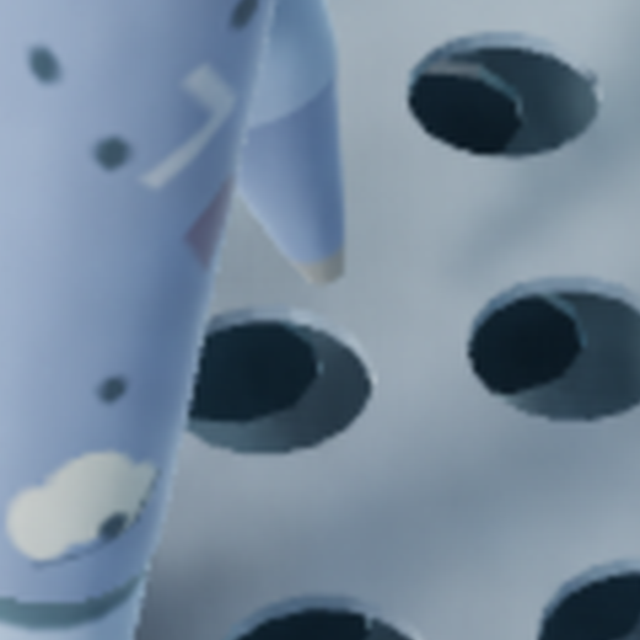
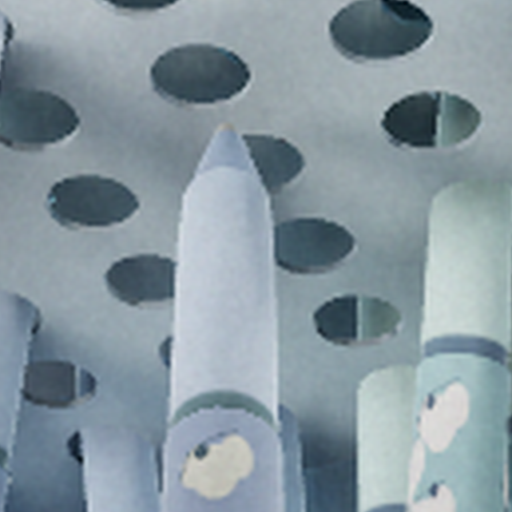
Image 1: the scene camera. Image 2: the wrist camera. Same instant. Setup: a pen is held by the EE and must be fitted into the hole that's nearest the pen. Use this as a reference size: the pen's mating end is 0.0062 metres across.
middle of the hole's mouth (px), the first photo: (266, 380)
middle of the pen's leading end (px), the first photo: (326, 272)
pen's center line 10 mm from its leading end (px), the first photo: (273, 128)
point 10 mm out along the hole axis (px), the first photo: (260, 245)
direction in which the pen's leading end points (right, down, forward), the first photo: [0.22, 0.72, 0.66]
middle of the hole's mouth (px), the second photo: (200, 77)
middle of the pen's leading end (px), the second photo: (227, 131)
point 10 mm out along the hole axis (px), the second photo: (198, 144)
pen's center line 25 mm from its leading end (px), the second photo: (225, 267)
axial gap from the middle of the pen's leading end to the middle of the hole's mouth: 5.8 mm
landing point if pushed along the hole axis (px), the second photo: (228, 92)
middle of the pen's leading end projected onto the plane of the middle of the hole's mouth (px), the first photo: (328, 349)
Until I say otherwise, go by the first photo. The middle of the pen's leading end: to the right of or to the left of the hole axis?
right
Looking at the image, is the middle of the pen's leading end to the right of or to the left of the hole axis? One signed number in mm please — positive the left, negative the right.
-3.4
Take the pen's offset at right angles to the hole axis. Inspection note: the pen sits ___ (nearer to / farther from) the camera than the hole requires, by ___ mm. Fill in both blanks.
Farther from, 2.3 mm
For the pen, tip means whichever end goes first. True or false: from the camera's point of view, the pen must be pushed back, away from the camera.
False
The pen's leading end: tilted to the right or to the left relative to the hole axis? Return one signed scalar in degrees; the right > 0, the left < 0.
15
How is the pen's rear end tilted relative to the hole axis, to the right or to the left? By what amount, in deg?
left, 15°
